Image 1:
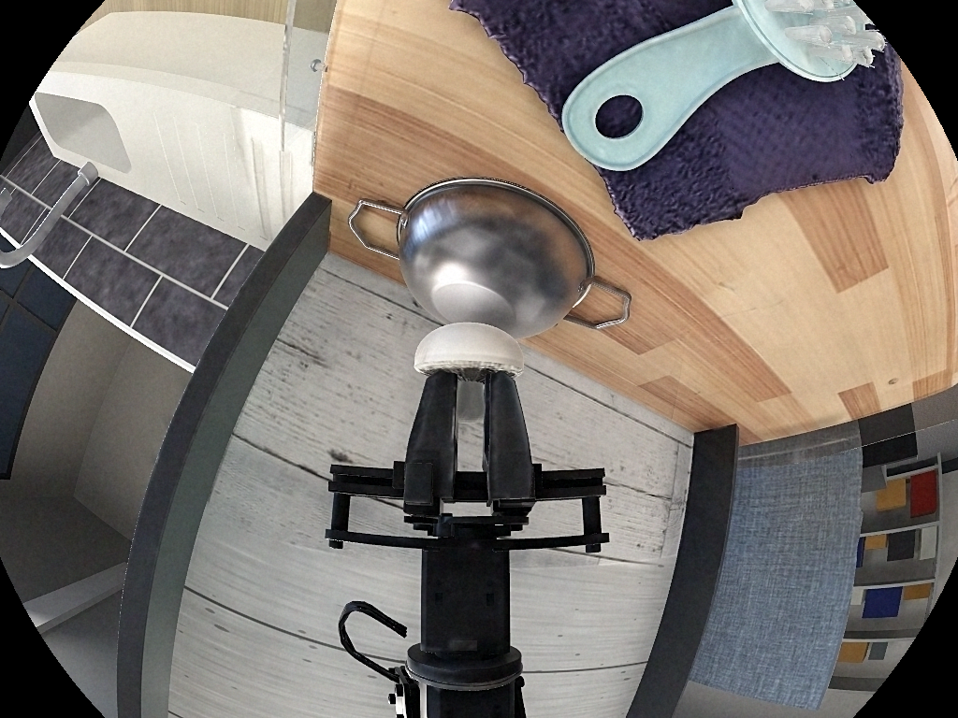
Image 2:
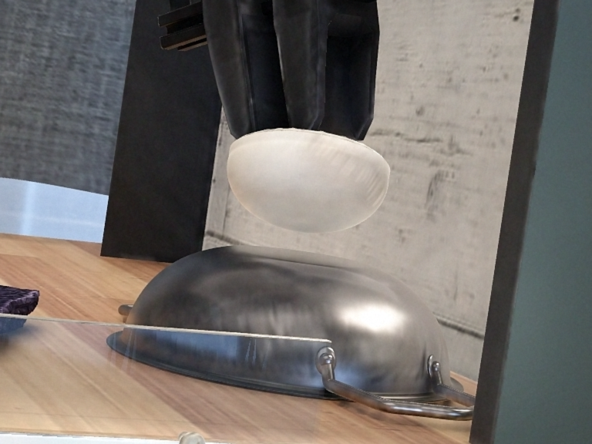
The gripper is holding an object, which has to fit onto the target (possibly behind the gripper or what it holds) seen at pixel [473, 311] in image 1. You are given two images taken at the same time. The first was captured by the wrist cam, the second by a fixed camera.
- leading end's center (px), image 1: [471, 327]
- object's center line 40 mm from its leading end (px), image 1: [466, 423]
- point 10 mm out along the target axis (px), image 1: [466, 330]
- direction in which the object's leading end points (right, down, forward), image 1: [0.05, -0.98, 0.19]
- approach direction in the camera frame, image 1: [0.28, -0.87, 0.41]
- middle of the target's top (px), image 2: [300, 254]
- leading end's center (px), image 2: [299, 224]
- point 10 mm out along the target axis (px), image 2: [305, 218]
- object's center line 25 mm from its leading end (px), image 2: [312, 139]
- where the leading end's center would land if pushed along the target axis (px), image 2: [295, 253]
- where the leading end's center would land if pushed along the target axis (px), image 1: [477, 312]

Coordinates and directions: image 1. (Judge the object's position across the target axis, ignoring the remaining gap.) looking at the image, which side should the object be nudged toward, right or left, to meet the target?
left

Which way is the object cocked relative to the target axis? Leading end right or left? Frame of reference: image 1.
left

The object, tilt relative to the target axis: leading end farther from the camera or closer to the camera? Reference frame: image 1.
closer

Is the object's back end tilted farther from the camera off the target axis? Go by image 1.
yes
